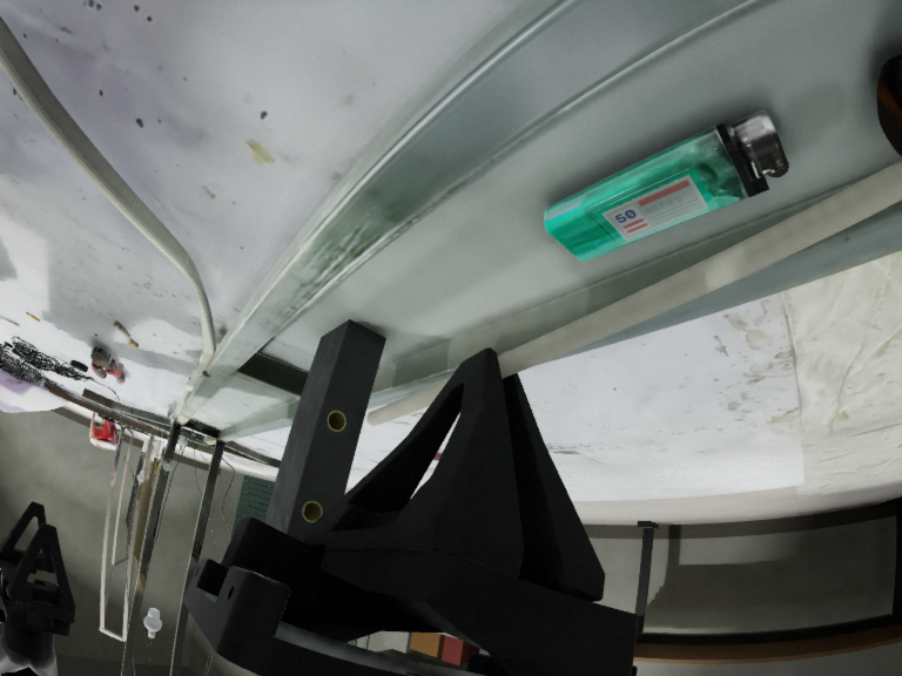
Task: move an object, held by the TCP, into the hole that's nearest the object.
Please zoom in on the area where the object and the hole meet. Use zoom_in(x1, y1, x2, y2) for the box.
zoom_in(300, 370, 420, 490)
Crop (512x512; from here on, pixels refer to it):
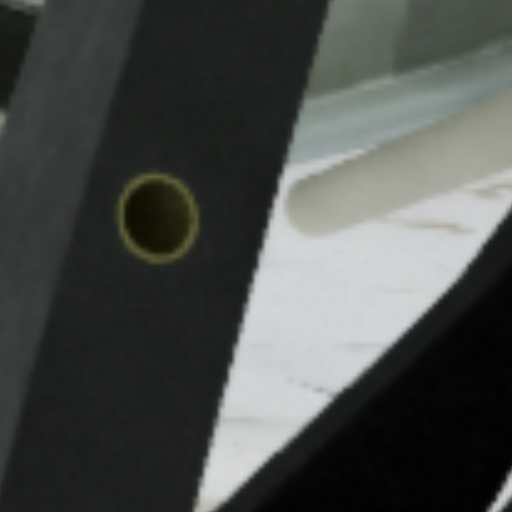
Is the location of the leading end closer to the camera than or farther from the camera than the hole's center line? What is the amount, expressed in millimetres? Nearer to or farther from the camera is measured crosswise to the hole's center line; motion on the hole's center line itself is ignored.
5 mm farther
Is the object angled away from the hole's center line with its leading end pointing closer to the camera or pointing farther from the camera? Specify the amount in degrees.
1.5° farther
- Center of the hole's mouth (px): (158, 217)
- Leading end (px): (310, 208)
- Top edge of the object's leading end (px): (302, 178)
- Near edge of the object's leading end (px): (283, 213)
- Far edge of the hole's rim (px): (191, 211)
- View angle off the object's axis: 29.1°
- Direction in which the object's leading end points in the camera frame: [-0.60, 0.33, 0.73]
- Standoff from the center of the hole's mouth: 30 mm
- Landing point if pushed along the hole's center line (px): (195, 228)
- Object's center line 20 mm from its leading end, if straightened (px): (404, 191)
